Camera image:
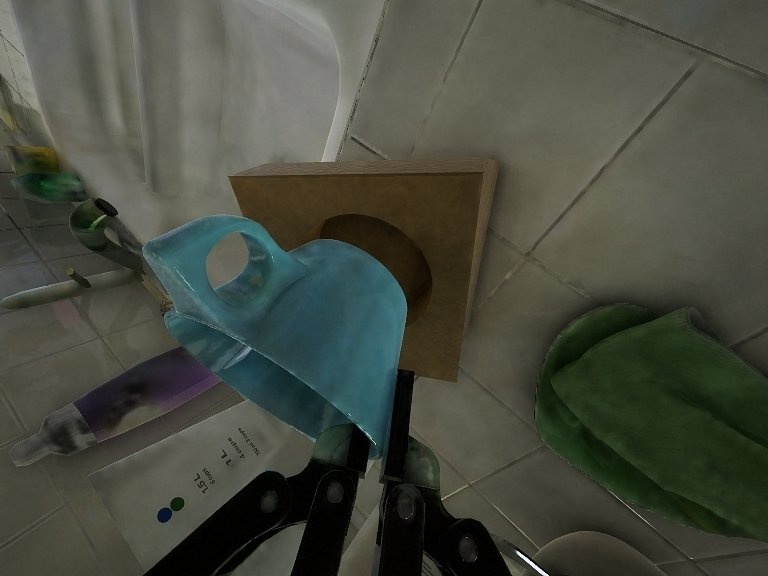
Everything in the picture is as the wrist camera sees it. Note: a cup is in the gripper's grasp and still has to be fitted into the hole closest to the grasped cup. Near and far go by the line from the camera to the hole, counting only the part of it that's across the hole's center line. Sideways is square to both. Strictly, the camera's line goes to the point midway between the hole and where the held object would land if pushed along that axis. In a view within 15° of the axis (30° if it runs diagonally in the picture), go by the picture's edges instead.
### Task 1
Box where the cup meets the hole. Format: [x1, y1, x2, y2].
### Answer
[170, 100, 530, 460]
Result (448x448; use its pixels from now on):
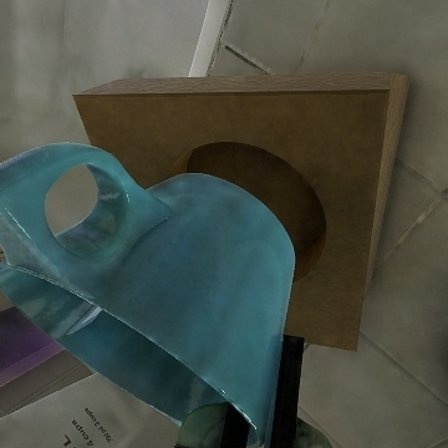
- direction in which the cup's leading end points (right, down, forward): [0.42, -0.66, 0.62]
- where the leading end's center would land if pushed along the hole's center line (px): (234,221)
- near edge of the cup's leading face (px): (250,190)
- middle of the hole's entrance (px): (240,225)
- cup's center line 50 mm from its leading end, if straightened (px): (170,324)
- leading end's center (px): (225,236)
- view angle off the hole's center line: 39 degrees
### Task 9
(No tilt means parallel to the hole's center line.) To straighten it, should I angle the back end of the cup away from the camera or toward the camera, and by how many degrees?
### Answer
Toward the camera, 14 degrees
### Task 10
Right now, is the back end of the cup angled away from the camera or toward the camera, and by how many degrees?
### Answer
Away from the camera, 14 degrees
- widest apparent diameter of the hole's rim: 174 px
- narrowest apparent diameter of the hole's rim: 136 px
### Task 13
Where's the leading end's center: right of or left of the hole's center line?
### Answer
left
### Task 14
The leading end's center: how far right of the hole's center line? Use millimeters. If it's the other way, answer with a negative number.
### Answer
-3.3
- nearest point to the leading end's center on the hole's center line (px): (231,240)
